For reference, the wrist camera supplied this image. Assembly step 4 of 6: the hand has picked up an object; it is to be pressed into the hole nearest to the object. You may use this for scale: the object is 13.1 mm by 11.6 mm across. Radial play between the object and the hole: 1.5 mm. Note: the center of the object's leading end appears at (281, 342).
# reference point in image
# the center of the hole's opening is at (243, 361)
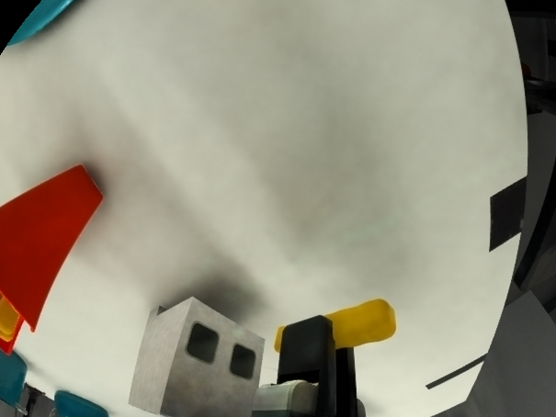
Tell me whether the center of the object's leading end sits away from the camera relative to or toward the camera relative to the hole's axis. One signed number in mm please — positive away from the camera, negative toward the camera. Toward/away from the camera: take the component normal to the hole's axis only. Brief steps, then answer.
Leading end at (281, 342), hole at (243, 361)
Gap along the axis ≈ 24.9 mm
Pushed straight in, it lands at (245, 350)
Its miss has a component of 4.4 px away from the camera
Scale that way ≈ 1.47 px/mm
Offset = 4.4 / 1.47 = 3.0 mm
So: 3.0
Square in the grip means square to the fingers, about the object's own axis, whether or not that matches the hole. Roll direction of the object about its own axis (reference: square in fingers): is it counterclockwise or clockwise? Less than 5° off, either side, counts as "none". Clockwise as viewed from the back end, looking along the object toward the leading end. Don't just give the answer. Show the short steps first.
Across its leading end, its midline runs from (278, 354) to (283, 331)
Square in the fingers, that would run from (279, 354) to (282, 331)
So it's rolled about 2° clockwise
So: none
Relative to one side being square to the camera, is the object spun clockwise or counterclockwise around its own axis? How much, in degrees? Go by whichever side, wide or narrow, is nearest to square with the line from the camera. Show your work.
Across its leading end, its midline runs from (278, 354) to (283, 331)
Square to the camera, that would run from (283, 355) to (278, 330)
So it's rolled about 30° clockwise
So: clockwise, 30°
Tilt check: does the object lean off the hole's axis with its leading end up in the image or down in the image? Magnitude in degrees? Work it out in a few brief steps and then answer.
Leading end at (281, 342)
50 mm back along its center line: (386, 317)
If it were straight, that would be at (386, 312)
The difference has a component of 5.2 px down in the image
At about 2.79 px/mm, that's 5.2 / 2.79 = 1.9 mm
Its back end leans asin(1.9 / 50) = 2° that way, so its leading end points up in the image
So: up, 2°
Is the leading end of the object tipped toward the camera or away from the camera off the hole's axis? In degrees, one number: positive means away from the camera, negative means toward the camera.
2
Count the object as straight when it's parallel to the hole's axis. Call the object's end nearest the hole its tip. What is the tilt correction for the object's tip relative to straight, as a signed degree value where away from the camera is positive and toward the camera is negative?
-2°
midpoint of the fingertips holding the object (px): (316, 329)
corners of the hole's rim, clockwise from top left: (234, 342), (255, 352), (251, 380), (229, 372)
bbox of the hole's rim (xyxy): [229, 342, 255, 380]
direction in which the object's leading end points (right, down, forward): [-0.80, 0.36, 0.48]
